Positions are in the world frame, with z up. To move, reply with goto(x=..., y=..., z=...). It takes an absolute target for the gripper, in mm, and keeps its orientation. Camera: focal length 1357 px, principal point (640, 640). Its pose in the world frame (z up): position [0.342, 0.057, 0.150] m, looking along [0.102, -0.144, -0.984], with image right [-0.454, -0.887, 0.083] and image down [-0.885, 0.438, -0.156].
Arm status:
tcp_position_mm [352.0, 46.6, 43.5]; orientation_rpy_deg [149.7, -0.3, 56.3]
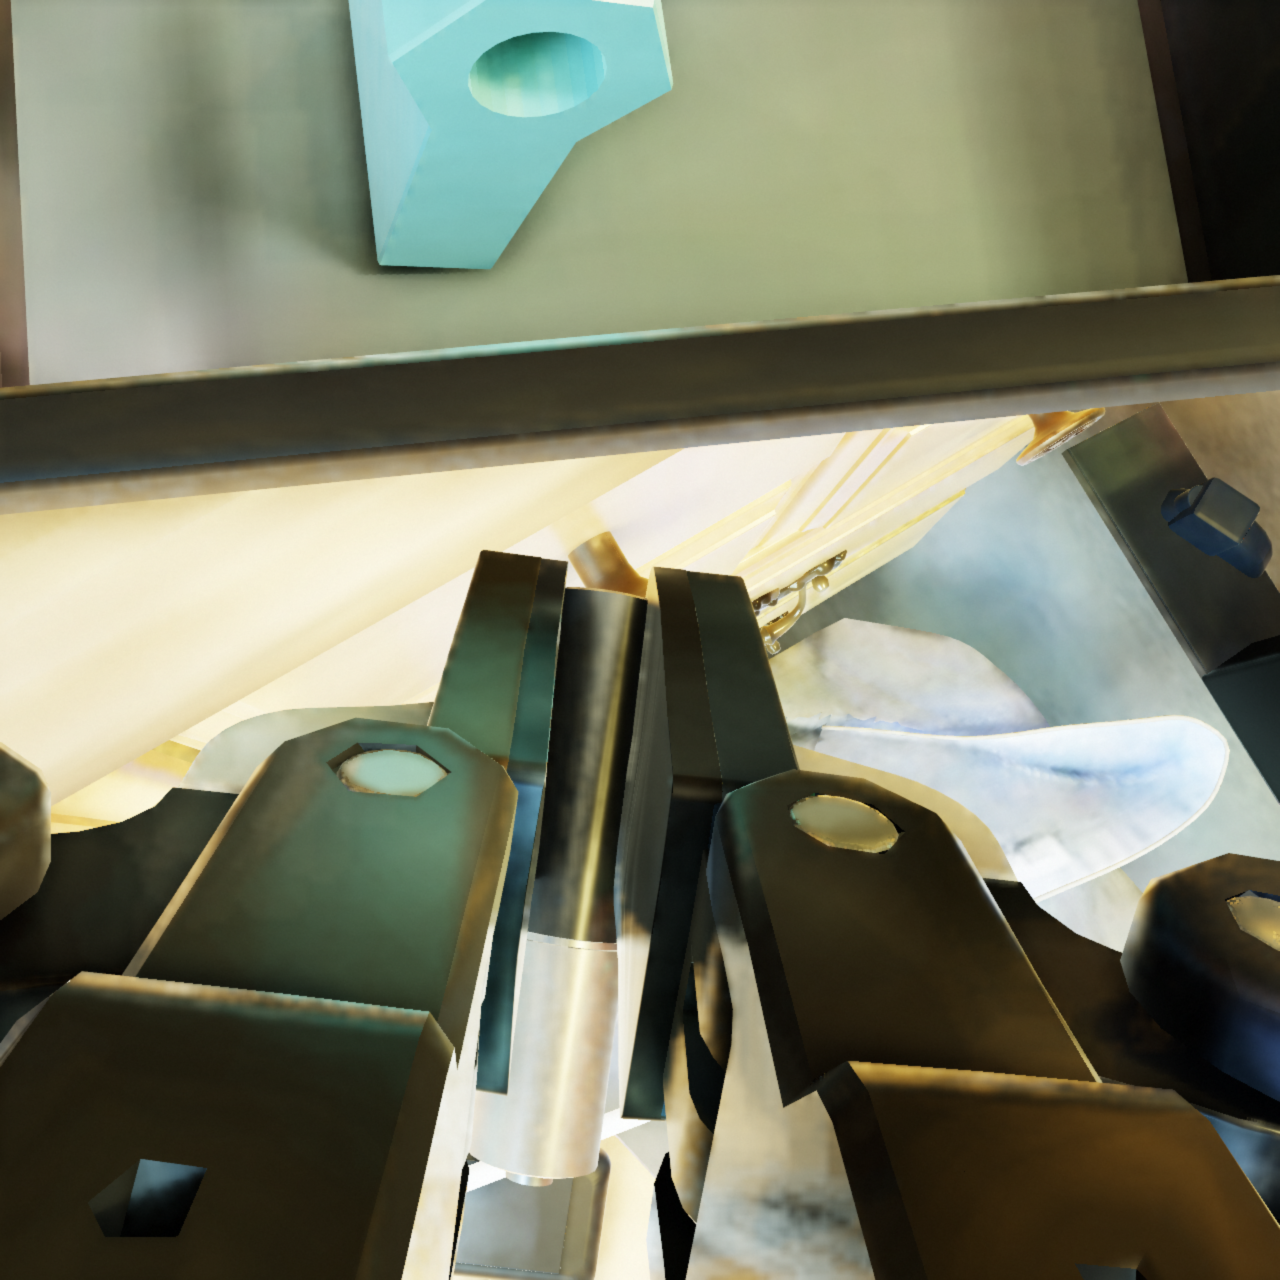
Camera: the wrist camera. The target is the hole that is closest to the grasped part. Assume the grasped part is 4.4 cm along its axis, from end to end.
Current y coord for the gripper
46.6 mm
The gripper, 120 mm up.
goto(x=352.0, y=46.6, z=163.5)
